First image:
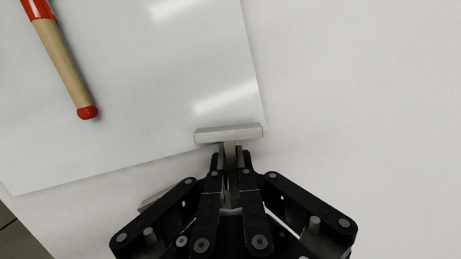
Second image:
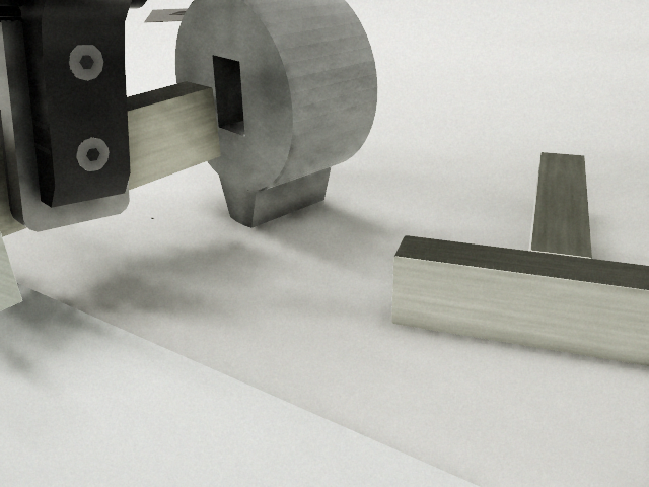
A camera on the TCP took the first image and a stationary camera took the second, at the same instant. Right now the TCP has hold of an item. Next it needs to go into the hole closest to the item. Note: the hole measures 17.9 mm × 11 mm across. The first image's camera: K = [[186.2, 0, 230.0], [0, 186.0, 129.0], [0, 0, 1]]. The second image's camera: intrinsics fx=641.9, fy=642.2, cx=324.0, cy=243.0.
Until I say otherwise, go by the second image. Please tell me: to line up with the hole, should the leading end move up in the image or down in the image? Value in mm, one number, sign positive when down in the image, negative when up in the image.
-3.9
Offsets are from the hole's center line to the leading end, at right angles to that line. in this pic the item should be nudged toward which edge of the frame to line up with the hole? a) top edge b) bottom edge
a
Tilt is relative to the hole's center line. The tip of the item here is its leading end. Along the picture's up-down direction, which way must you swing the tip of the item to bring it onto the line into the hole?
Downward
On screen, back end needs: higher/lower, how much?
Higher, 3°
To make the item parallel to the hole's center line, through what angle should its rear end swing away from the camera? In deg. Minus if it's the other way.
3
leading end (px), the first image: (235, 194)
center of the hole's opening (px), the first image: (235, 202)
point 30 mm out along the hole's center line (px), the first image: (234, 176)
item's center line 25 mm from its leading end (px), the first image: (232, 171)
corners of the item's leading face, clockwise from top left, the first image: (230, 189), (239, 188), (240, 199), (230, 199)
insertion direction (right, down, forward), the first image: [0.04, 0.95, 0.32]
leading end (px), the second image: (204, 118)
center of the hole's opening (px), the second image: (228, 95)
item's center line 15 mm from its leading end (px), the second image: (151, 135)
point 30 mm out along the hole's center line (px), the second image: (113, 121)
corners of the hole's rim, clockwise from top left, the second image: (212, 54), (239, 61), (244, 136), (218, 127)
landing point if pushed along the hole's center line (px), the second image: (229, 112)
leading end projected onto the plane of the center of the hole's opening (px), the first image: (235, 200)
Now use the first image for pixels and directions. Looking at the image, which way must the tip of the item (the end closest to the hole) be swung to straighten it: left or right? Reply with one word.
left
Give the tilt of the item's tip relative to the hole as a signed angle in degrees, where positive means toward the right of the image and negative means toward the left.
+4°
